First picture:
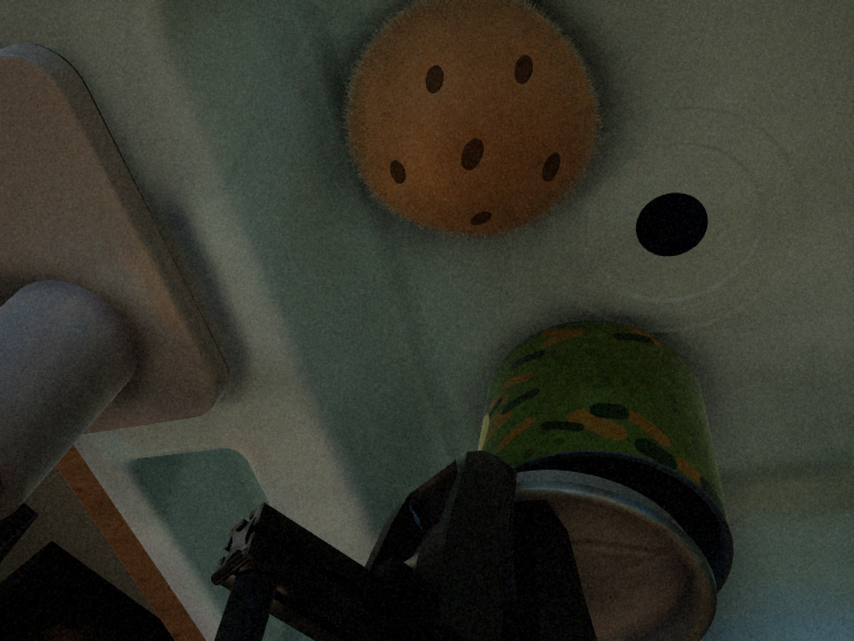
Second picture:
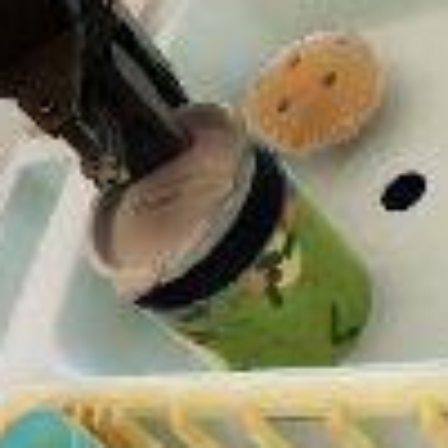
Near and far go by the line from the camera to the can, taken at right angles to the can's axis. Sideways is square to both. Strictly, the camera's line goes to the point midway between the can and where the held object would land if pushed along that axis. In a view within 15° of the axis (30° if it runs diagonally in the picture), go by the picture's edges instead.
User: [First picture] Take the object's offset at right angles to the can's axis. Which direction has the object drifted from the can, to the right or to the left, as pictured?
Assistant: It has drifted to the left.
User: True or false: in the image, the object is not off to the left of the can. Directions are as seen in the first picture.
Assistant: False
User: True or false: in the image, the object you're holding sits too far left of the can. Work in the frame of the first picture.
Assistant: True
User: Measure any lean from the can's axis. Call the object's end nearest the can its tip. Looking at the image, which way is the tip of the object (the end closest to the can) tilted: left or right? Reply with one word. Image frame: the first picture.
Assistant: right
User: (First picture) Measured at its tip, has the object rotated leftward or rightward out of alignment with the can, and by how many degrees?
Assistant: Rightward, 3°
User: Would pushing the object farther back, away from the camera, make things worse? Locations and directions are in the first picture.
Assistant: No
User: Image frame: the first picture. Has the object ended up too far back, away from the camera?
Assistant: No
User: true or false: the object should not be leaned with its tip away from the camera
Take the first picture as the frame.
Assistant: false
